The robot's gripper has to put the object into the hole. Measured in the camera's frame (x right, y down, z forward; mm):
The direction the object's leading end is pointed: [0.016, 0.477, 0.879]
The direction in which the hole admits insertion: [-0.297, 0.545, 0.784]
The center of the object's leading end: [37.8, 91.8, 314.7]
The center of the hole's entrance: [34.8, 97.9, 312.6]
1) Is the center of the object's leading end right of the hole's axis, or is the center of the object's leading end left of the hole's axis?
Right

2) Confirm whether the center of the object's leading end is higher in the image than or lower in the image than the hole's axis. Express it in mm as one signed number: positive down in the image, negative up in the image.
-6

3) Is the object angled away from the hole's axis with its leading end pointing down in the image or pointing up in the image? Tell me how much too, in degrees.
Up, 6°

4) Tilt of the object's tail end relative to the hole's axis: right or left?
Left
